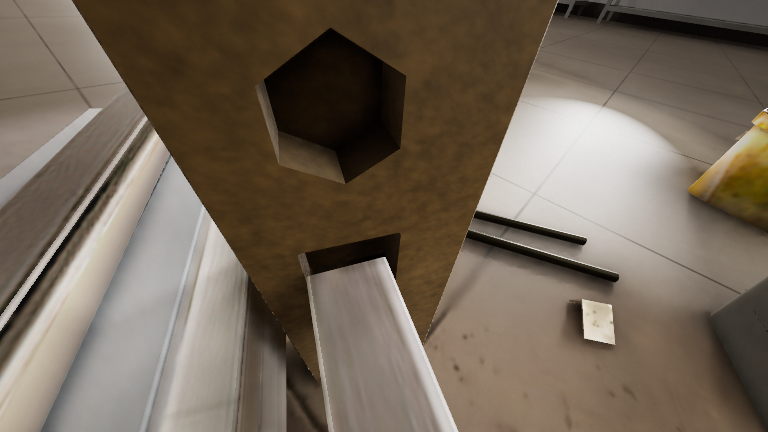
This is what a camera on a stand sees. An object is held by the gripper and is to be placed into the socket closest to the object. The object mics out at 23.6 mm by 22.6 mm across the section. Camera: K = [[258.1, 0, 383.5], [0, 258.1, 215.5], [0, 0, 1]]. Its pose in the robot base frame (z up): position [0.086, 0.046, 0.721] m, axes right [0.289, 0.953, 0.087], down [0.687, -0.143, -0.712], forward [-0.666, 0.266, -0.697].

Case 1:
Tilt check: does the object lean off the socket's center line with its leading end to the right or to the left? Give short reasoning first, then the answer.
Leading end at (349, 286)
20 mm back along its center line: (367, 350)
If it were straight, that would be at (364, 351)
The difference has a component of 2.7 px to the right
At about 3.82 px/mm, that's 2.7 / 3.82 = 0.7 mm
Its rear end leans asin(0.7 / 20) = 2° that way, so its leading end points to the left
Answer: Left
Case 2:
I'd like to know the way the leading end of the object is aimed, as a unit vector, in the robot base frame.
[-1.00, -0.04, 0.00]
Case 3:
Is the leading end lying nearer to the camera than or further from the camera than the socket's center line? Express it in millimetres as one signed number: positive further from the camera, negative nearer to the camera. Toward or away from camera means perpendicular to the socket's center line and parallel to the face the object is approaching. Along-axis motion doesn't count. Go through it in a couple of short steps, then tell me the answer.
Leading end at (349, 286), socket at (354, 270)
Gap along the axis ≈ 1.8 mm
Pushed straight in, it lands at (348, 281)
Its miss has a component of 8.6 px further from the camera
Scale that way ≈ 1.68 px/mm
Offset = 8.6 / 1.68 = 5.1 mm
Answer: 5.1
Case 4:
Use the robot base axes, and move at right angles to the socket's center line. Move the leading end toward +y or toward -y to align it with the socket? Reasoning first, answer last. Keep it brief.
Move to the right ≈ 2.5 mm, along [0.00, 0.99, 0.13]
Move further from the camera ≈ -5.1 mm, along [0.00, 0.13, -0.99]
y: 2.5 × 0.99 + -5.1 × 0.13 = 1.8 mm
Answer: +y
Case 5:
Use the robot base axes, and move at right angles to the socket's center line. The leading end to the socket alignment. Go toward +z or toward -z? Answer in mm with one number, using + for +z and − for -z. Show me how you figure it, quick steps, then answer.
Move to the right ≈ 2.5 mm, along [0.00, 0.99, 0.13]
Move further from the camera ≈ -5.1 mm, along [0.00, 0.13, -0.99]
z: 2.5 × 0.13 + -5.1 × -0.99 = 5.4 mm
Answer: 5.4
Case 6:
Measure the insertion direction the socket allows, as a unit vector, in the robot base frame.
[-1.00, 0.00, 0.00]
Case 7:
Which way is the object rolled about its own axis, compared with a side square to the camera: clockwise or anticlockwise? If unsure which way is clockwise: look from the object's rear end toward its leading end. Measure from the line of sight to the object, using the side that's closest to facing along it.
Clockwise
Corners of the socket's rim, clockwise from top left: (296, 254), (401, 232), (395, 282), (314, 303)
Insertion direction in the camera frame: [-0.29, -0.69, 0.67]
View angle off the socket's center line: 57 degrees
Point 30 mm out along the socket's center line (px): (381, 377)
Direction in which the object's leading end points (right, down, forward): [-0.32, -0.68, 0.66]
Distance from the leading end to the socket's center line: 5.7 mm
